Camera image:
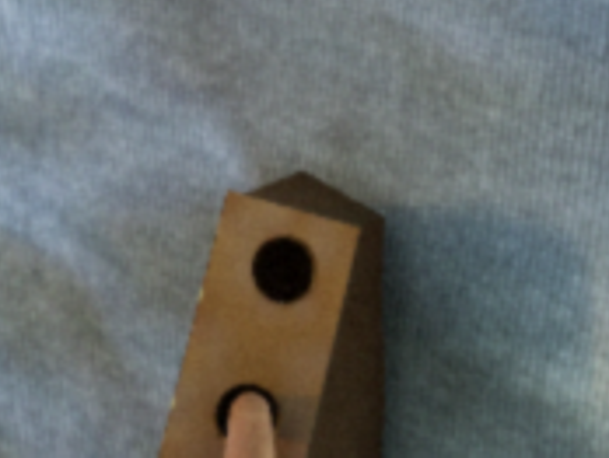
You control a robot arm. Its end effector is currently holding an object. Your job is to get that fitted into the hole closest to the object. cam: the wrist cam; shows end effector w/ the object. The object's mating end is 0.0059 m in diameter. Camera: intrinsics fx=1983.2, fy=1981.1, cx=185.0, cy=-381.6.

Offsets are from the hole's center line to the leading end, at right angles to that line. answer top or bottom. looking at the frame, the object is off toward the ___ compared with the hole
top
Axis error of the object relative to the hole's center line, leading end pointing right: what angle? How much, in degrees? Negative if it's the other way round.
+1
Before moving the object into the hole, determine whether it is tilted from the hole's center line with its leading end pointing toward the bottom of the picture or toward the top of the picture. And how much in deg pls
Up, 5 degrees
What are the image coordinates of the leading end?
[250, 412]
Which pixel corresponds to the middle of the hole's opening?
[247, 419]
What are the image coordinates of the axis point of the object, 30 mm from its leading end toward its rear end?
[250, 448]
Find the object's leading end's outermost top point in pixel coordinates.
[250, 391]
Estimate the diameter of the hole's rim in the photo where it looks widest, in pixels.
73 px
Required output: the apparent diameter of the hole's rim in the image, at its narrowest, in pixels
67 px
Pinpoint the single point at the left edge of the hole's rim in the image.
[213, 419]
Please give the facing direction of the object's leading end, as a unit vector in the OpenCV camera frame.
[0.03, 0.24, 0.97]
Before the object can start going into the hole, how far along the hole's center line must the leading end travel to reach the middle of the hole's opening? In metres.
Hard to tell when looking along the axis: about 0.0000 to 0.0190 m. A side view would help.
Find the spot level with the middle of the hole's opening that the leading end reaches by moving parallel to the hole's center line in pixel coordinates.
[250, 412]
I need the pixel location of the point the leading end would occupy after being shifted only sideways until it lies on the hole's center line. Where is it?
[247, 420]
